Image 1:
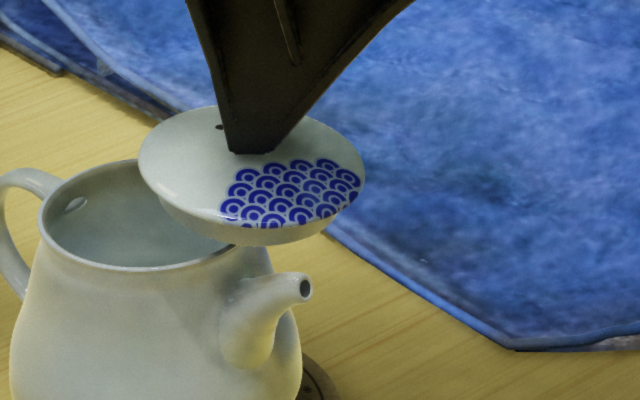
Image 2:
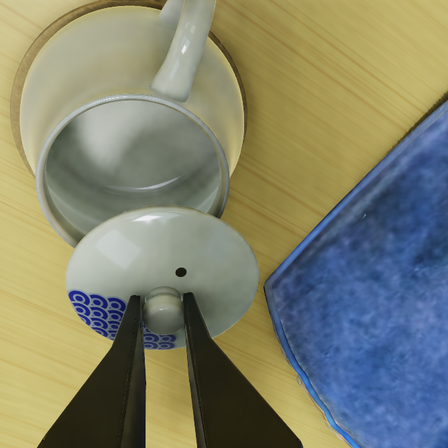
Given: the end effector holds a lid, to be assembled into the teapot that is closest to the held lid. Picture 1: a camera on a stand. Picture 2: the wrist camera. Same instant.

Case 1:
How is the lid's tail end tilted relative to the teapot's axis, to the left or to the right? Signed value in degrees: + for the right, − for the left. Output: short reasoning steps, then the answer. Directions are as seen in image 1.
Leading end at (248, 197)
10 mm back along its center line: (251, 167)
If it were straight, that would be at (247, 166)
The difference has a component of 3.6 px to the right
At about 3.59 px/mm, that's 3.6 / 3.59 = 1.0 mm
Its tail end leans asin(1.0 / 10) = 6° that way, so its leading end points to the left
Answer: 6

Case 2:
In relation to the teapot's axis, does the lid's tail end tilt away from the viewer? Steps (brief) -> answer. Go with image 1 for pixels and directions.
If it were straight, the lid would be seen about 60° from end-on
It's seen about 57° from end-on
Its tail end leans 60 - 57 = 3° toward the viewer, so its leading end points away from the viewer
Answer: No
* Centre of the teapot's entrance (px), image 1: (147, 211)
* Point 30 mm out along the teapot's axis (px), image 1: (142, 117)
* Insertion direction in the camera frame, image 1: [0.01, 0.86, 0.51]
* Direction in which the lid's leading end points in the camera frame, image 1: [-0.10, 0.84, 0.54]
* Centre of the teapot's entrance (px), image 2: (133, 187)
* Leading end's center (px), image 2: (162, 262)
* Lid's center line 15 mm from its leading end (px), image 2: (163, 293)
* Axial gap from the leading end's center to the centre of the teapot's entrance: 3.7 mm
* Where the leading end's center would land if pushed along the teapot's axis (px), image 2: (161, 256)
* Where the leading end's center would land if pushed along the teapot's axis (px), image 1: (249, 208)

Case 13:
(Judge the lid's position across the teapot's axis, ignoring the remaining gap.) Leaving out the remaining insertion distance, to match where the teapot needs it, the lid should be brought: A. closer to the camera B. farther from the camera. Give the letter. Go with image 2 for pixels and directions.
A

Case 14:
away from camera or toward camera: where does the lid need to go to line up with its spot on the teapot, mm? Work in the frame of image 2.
toward camera, 27.2 mm
